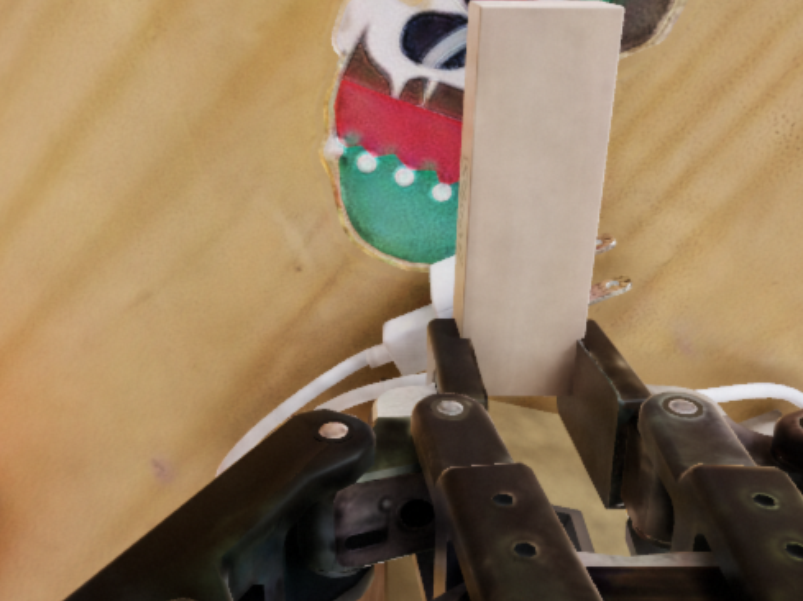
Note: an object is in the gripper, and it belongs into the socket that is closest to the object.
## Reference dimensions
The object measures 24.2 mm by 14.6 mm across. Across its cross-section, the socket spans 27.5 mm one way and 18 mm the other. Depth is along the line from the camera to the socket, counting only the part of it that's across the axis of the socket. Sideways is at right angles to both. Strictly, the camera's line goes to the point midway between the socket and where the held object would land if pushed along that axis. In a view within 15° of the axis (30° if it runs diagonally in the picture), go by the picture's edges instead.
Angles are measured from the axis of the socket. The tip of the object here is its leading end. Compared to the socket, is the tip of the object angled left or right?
Right.
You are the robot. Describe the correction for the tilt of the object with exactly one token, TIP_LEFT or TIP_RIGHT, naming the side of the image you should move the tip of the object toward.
TIP_LEFT
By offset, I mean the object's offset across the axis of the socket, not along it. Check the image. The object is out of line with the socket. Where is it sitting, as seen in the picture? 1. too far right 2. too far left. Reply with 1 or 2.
2
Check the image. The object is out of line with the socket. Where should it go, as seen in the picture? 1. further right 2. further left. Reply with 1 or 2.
1
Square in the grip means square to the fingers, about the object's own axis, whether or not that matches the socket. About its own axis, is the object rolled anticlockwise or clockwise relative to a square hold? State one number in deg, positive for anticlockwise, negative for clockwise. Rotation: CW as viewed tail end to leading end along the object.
0
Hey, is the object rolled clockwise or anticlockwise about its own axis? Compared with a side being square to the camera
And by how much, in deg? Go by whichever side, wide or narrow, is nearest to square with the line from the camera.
anticlockwise, 13 degrees
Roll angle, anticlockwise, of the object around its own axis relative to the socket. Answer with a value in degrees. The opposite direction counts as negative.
0
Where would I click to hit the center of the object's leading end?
(511, 378)
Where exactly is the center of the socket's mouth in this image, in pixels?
(521, 531)
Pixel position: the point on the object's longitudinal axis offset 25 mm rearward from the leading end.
(520, 268)
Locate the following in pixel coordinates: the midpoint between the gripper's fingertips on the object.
(508, 361)
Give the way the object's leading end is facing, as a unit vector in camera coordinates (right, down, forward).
[-0.01, 0.93, 0.37]
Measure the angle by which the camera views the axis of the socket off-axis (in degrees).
51 degrees
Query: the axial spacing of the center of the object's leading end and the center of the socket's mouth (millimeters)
36.9 mm
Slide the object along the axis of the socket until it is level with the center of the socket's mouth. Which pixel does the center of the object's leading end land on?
(459, 509)
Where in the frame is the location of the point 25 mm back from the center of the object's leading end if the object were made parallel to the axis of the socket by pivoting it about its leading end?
(551, 275)
